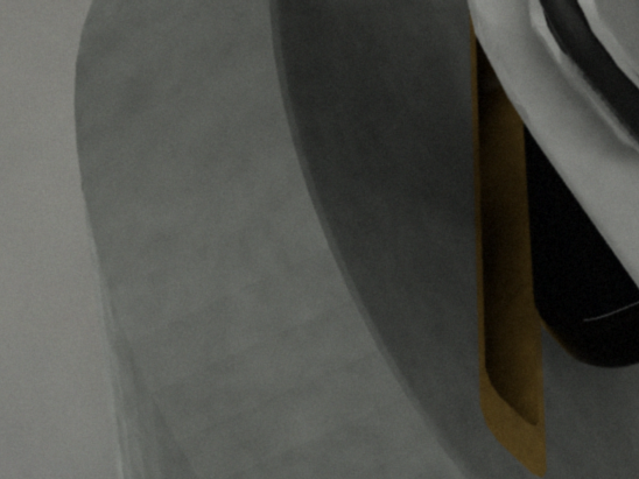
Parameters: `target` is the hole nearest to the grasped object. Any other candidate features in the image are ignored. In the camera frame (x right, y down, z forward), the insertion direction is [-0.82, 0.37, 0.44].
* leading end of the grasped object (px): (536, 194)
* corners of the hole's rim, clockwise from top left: (475, 9), (525, 61), (539, 433), (485, 382)
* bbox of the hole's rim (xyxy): [475, 9, 539, 433]
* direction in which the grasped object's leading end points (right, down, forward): [-0.85, 0.35, 0.40]
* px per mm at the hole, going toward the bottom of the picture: 6.7
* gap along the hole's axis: 6.4 mm
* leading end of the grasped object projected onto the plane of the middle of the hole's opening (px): (500, 211)
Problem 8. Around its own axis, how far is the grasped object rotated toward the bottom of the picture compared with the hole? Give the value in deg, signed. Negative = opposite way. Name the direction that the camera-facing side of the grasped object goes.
1.2
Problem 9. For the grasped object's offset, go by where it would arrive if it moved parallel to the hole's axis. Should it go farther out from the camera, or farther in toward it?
Farther out from the camera, 1.4 mm.
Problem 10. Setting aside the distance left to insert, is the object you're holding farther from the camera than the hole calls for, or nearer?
Nearer
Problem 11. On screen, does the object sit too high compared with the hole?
Yes
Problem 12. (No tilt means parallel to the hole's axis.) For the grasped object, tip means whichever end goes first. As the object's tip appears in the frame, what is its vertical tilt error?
Tip tilted up
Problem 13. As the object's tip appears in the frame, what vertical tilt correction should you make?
Tip tilted down
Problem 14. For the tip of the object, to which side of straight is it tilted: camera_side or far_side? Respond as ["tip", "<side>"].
["tip", "camera_side"]
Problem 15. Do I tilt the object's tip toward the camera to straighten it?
No.
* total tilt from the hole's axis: 3.2°
